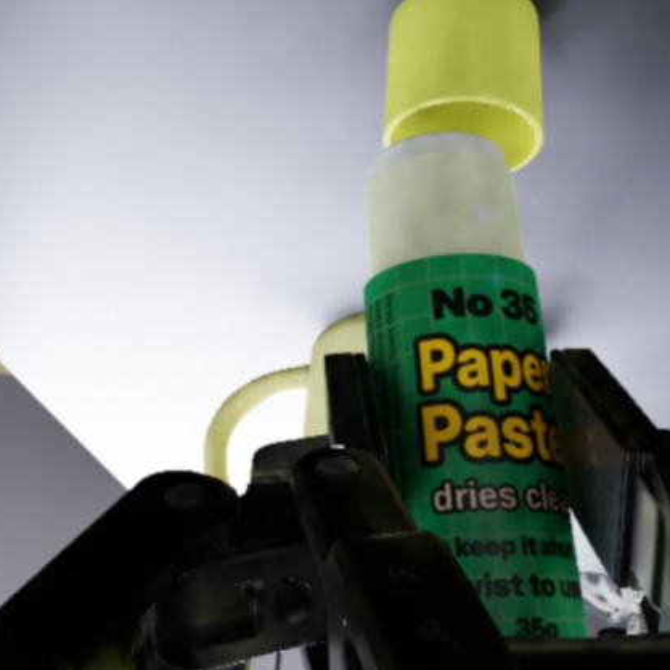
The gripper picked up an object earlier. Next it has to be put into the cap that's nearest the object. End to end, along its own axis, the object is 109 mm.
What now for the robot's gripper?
Swing the object's rear end 6° to the left and 4° toward the viewer, pivoting on its leading end. Shift the object 5 mm to the right and 7 mm away from the viewer. Then slide it straight in.
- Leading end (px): (435, 163)
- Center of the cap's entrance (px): (462, 142)
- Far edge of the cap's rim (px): (460, 179)
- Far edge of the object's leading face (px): (435, 193)
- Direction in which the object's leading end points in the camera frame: [-0.02, -0.92, 0.40]
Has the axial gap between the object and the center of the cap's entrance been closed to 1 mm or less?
No
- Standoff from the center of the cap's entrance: 9 mm
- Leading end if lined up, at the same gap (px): (461, 182)
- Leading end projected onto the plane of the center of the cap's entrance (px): (436, 123)
